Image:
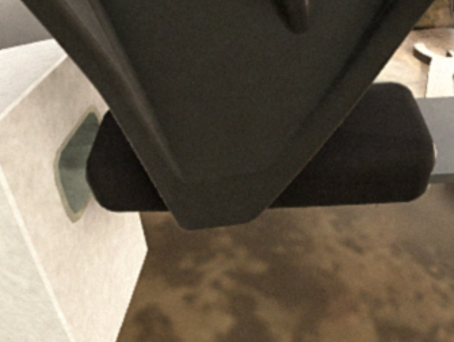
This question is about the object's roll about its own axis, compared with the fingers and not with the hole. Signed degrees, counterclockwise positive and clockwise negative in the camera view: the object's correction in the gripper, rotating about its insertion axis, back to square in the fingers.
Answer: -6.8°
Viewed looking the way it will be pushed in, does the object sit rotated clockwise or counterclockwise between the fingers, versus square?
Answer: counterclockwise
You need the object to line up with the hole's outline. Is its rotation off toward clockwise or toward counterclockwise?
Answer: It's off toward counterclockwise.
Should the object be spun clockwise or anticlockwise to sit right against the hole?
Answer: clockwise
